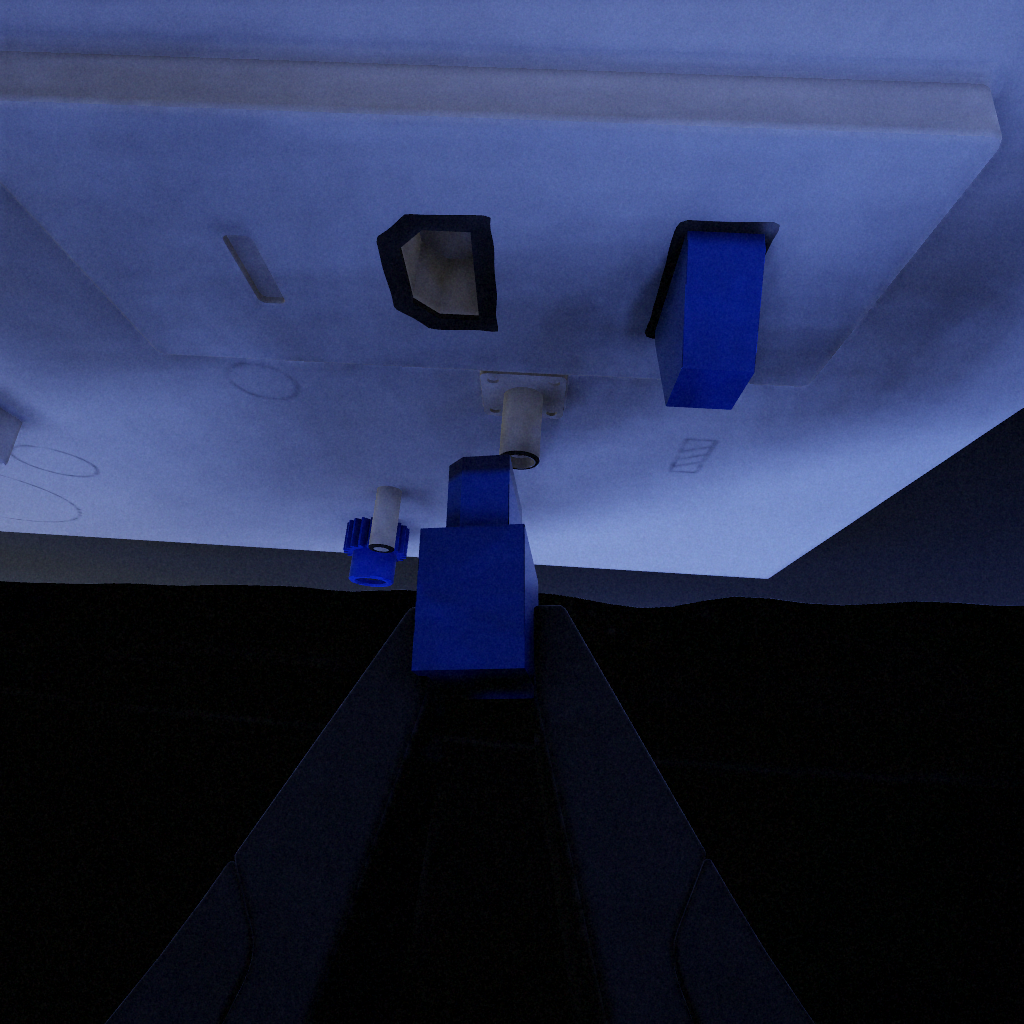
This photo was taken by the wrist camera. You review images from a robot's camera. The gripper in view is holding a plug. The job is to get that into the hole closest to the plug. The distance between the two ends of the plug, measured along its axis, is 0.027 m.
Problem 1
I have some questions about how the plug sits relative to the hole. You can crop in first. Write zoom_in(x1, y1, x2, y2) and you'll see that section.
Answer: zoom_in(250, 50, 870, 670)
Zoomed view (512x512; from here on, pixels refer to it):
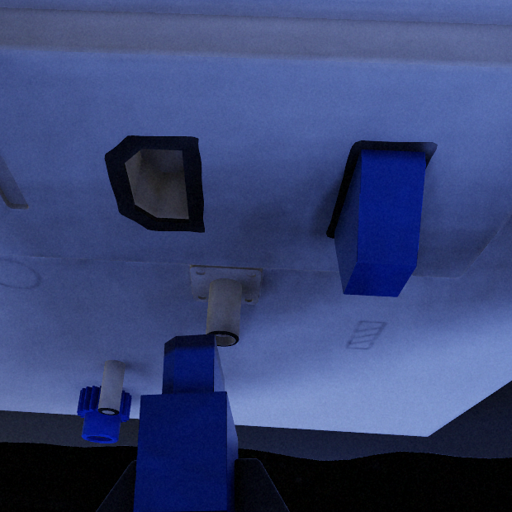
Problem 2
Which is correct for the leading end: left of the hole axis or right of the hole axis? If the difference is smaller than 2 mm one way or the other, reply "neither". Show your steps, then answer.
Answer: Leading end at (195, 360), hole at (159, 188)
Gap along the axis ≈ 29.2 mm
Pushed straight in, it lands at (208, 212)
Its miss has a component of 52.1 px right
Scale that way ≈ 5.65 px/mm
Offset = 52.1 / 5.65 = 9.2 mm
=> Right
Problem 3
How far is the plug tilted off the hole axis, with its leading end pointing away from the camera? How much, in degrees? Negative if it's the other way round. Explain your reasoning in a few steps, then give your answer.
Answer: Leading end at (195, 360)
20 mm back along its center line: (193, 480)
If it were straight, that would be at (185, 482)
The difference has a component of 2.1 px closer to the camera
At about 1.13 px/mm, that's 2.1 / 1.13 = 1.9 mm
Its tail end leans asin(1.9 / 20) = 5° that way, so its leading end points farther from the camera
=> +5
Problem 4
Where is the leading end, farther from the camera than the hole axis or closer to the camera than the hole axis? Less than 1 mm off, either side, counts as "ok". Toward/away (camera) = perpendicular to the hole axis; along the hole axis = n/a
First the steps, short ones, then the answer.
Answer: Leading end at (195, 360), hole at (159, 188)
Gap along the axis ≈ 29.2 mm
Pushed straight in, it lands at (208, 212)
Its miss has a component of 17.2 px farther from the camera
Scale that way ≈ 3.65 px/mm
Offset = 17.2 / 3.65 = 4.7 mm
=> Farther
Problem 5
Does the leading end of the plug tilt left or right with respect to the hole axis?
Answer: Left
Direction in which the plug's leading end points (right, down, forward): [0.00, -0.91, 0.42]
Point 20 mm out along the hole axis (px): (146, 290)
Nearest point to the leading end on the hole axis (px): (139, 342)
